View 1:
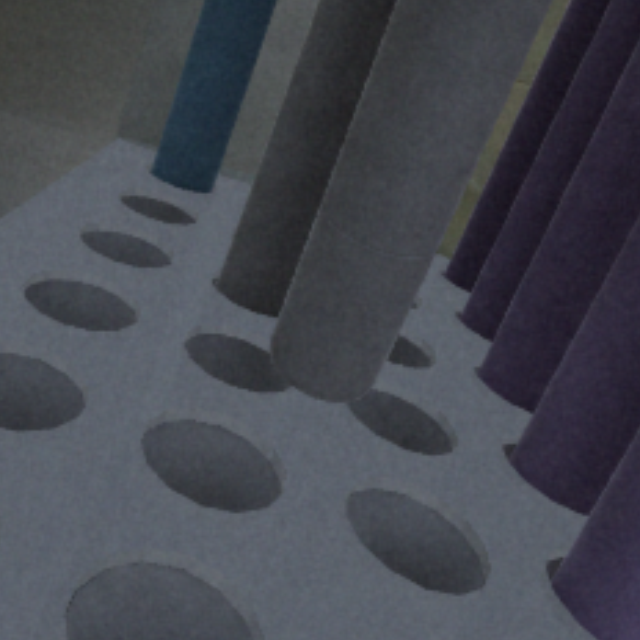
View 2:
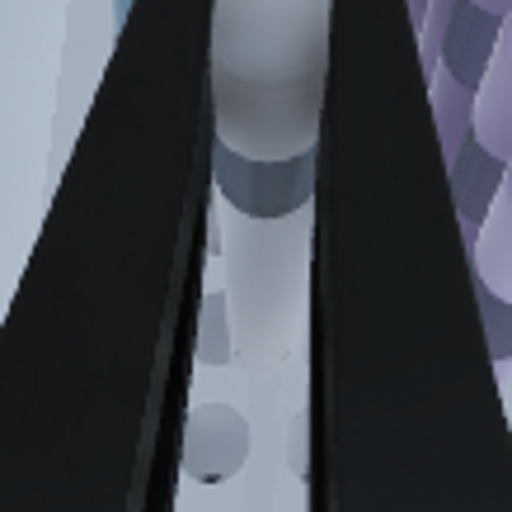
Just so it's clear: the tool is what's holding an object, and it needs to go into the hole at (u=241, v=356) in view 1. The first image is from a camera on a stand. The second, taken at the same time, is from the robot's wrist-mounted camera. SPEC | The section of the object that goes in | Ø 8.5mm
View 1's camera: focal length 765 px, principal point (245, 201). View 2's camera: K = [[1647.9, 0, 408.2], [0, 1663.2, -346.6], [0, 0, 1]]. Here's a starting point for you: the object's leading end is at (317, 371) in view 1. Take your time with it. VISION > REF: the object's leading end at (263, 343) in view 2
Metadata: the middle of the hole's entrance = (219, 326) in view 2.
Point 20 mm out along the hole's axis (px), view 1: (328, 126)
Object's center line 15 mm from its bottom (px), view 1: (388, 202)
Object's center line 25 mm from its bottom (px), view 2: (264, 312)
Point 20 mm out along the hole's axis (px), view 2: (221, 278)
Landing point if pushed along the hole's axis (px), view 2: (262, 348)
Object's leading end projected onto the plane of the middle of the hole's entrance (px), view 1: (307, 397)

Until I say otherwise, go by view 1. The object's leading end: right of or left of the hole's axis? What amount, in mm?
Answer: Right, 6 mm

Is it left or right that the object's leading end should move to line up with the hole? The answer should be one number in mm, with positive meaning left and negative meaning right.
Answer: 6

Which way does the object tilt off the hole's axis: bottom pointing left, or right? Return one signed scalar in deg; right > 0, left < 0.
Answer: 0

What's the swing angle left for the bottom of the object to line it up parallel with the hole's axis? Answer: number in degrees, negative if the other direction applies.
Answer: 0

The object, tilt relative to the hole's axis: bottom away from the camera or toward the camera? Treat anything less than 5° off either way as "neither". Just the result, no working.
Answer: Away

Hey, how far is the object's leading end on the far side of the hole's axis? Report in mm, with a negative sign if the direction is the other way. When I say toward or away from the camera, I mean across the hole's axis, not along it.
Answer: -2

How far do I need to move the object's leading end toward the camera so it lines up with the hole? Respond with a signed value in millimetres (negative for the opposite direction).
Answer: -2
